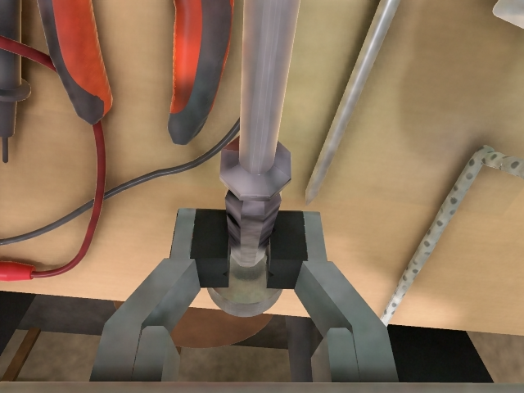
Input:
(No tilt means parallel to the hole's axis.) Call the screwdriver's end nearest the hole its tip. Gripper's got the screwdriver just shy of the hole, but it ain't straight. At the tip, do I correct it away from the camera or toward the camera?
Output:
Toward
